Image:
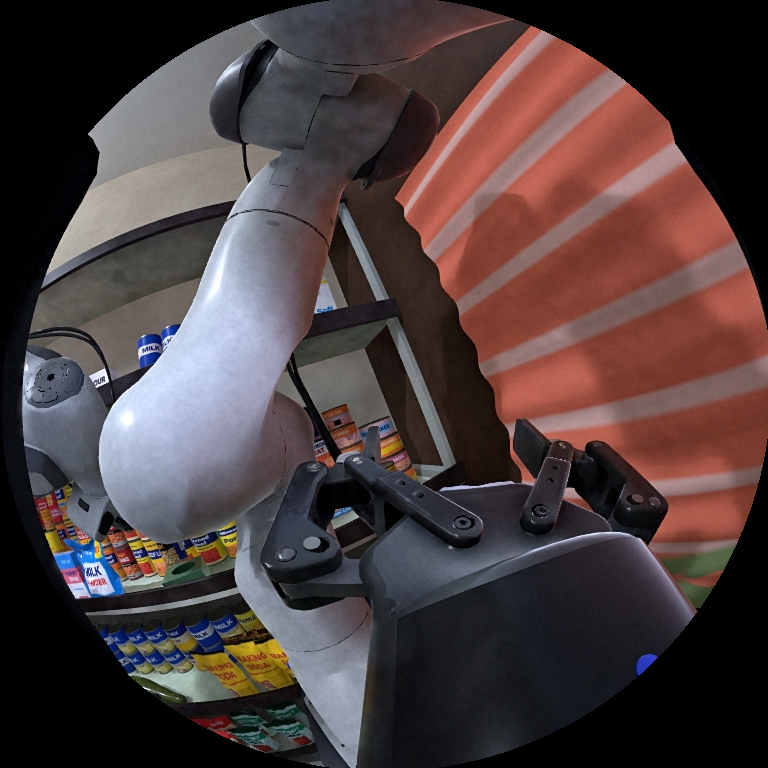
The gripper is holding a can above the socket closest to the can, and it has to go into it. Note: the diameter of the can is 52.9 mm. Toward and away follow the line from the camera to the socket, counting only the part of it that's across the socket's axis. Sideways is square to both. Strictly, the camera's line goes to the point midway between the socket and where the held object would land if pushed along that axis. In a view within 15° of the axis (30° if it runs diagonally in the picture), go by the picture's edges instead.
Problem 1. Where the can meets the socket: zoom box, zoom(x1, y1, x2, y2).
zoom(150, 520, 250, 620)
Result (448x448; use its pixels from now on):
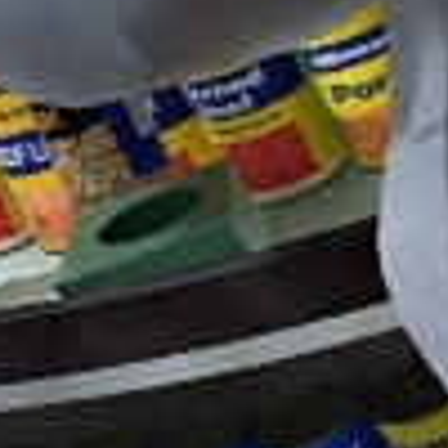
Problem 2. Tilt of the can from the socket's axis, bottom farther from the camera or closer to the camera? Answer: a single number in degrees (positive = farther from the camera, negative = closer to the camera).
-7
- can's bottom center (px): (125, 185)
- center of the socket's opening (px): (150, 215)
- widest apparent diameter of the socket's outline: 116 px
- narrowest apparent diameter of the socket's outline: 35 px
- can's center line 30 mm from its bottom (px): (92, 120)
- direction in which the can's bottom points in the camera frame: [0.45, 0.88, -0.17]
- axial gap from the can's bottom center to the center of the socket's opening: 15.1 mm
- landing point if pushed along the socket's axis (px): (142, 216)
